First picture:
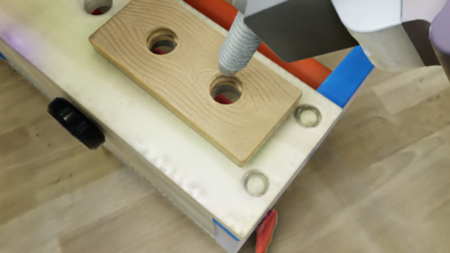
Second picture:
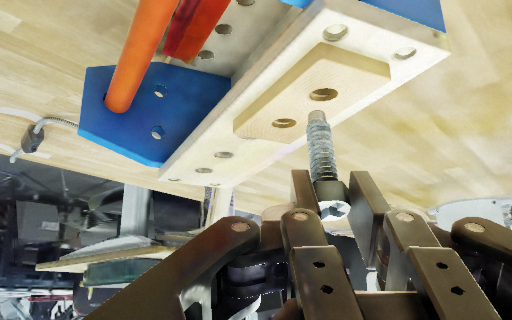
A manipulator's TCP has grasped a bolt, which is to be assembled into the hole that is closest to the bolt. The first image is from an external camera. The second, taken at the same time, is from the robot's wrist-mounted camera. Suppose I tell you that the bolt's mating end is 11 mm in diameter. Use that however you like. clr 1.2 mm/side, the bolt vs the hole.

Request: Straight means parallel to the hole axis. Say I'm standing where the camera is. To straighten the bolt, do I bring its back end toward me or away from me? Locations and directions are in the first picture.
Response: Away
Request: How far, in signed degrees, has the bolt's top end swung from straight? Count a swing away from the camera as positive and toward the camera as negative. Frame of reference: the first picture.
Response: -3.0°
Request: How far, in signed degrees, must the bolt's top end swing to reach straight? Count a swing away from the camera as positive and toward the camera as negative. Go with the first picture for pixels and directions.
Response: +3.0°
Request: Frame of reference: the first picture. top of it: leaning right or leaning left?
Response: right
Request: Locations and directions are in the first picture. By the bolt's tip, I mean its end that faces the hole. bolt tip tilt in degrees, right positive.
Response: -14.5
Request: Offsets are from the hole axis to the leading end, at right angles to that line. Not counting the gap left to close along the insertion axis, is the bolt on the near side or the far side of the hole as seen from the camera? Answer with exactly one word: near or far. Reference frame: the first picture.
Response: far
